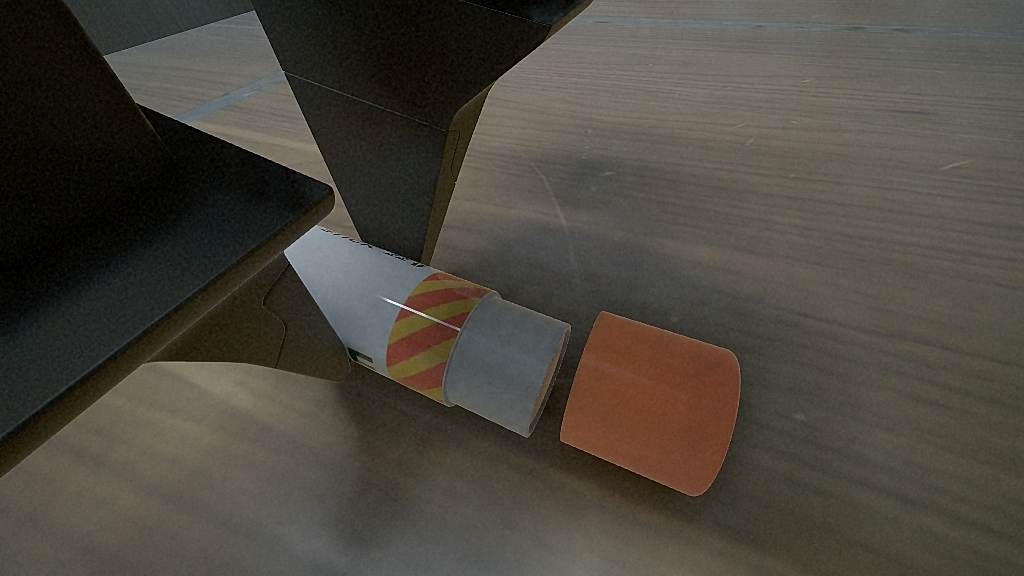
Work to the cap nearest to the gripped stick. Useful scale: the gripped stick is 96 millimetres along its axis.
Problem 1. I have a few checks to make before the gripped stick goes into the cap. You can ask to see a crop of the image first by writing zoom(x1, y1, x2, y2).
zoom(240, 80, 700, 540)
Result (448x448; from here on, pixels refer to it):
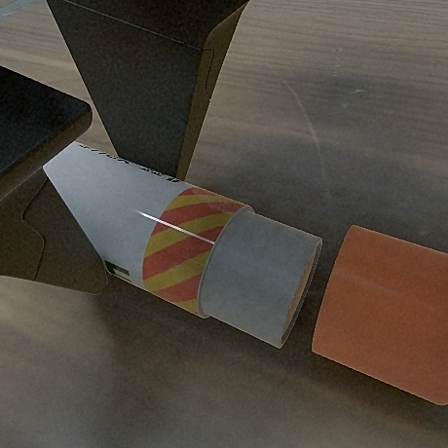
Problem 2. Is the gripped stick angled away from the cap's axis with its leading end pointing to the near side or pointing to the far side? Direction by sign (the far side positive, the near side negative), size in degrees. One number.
+4.2
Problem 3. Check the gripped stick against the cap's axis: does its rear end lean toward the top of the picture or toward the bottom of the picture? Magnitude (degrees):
Up, 2.2 deg
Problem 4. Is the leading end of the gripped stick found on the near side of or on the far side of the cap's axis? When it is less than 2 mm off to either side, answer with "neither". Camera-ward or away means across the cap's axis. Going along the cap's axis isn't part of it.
neither
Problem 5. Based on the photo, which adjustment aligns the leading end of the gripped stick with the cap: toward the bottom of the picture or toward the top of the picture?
Up
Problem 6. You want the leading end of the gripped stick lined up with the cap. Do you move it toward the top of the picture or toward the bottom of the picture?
Up
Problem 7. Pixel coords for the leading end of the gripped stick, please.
(302, 292)
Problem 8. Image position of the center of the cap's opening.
(334, 286)
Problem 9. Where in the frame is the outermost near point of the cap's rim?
(328, 282)
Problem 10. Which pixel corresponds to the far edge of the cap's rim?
(338, 289)
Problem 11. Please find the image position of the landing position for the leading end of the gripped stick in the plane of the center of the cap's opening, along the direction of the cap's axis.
(328, 302)
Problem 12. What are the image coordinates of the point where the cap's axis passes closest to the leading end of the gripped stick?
(307, 277)
